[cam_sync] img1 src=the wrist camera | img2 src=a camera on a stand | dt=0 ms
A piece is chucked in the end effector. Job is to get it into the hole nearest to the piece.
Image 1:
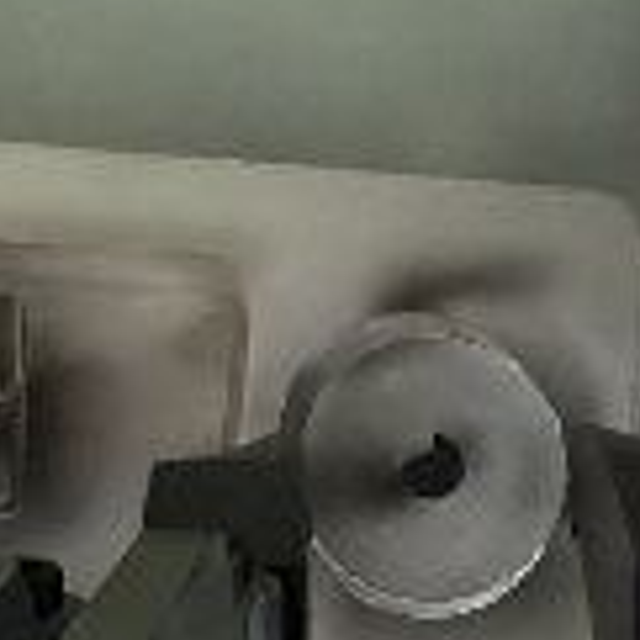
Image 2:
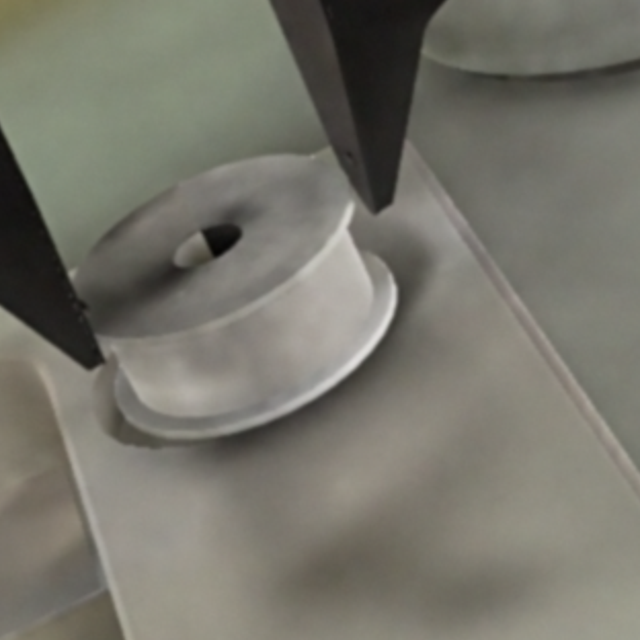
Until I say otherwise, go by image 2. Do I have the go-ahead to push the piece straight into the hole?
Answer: Not yet. Shift the piece 1.8 mm left and 4.4 mm farther from the camera. Then guide it straight in.
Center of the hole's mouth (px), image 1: [410, 445]
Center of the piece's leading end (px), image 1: [427, 486]
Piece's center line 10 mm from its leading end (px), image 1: [431, 468]
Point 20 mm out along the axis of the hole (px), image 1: [420, 401]
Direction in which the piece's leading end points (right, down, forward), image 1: [0.00, 0.30, 0.95]
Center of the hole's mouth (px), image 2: [234, 347]
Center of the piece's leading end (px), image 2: [256, 344]
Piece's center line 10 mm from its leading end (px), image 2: [210, 250]
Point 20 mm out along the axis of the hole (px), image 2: [142, 157]
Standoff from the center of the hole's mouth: 1.8 mm
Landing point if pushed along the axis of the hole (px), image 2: [264, 360]
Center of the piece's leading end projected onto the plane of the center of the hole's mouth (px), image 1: [426, 490]
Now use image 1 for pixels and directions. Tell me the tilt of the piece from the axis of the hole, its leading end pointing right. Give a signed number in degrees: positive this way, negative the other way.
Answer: 1
